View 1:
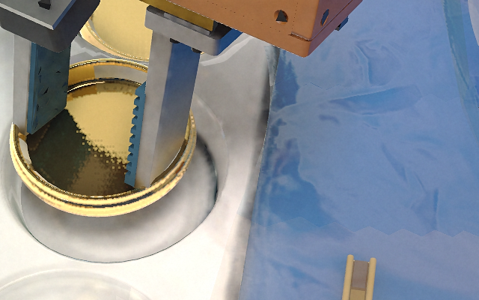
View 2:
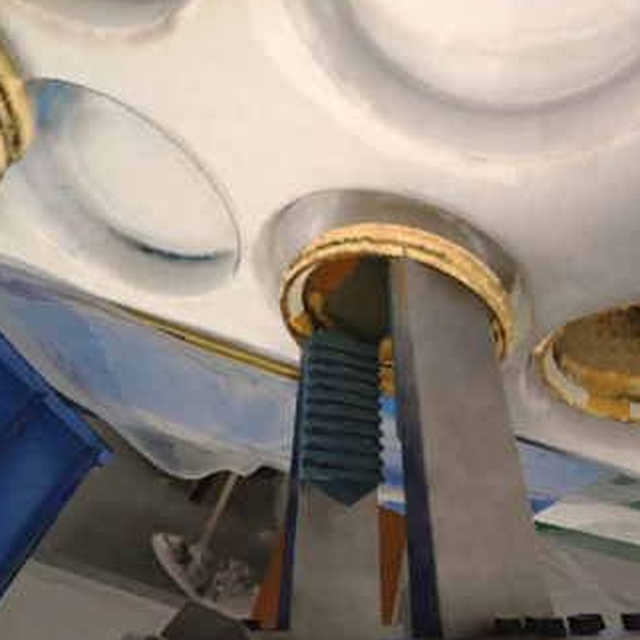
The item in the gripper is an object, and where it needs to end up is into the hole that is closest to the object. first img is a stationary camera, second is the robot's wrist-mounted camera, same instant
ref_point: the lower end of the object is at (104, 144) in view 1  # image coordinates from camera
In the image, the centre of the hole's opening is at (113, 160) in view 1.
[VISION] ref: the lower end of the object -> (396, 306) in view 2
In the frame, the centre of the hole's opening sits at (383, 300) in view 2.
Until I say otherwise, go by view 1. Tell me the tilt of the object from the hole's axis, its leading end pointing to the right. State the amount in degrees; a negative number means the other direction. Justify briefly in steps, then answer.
Leading end at (104, 144)
10 mm back along its center line: (102, 127)
If it were straight, that would be at (102, 127)
The difference has a component of 0.1 px to the right
At about 2.8 px/mm, that's 0.1 / 2.8 = 0.0 mm
Its tail end leans asin(0.0 / 10) = 0° that way
Answer: 0
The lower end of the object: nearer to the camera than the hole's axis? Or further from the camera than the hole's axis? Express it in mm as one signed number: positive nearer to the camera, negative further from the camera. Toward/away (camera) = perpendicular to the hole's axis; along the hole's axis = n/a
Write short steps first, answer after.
View 1: leading end at (104, 144), hole at (113, 160)
View 2: leading end at (396, 306), hole at (383, 300)
Let g be the gap along the axis, d the offset away from view 1's camera, and s the offset to the right in view 1
s ≈ -2.5 mm
In view 1 it looks 6.2 mm out along the axis: 0.58 g + 0.81 d = 6.2
In view 2 it looks 0.6 mm out along the axis: 0.78 g - 0.19 d + 0.6 s = 0.6
Solving: g = 3.9 mm, d = 4.9 mm
Answer: -4.9
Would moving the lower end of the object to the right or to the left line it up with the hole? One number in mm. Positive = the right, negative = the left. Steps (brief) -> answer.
Leading end at (104, 144), hole at (113, 160)
Gap along the axis ≈ 3.8 mm
Pushed straight in, it lands at (105, 150)
Its miss has a component of 6.8 px to the left
Scale that way ≈ 2.74 px/mm
Offset = 6.8 / 2.74 = 2.5 mm
Answer: 2.5
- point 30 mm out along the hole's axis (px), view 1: (106, 110)
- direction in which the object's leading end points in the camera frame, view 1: [0.00, 0.60, 0.80]
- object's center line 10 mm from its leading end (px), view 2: (389, 333)
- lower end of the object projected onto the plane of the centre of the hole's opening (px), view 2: (398, 296)
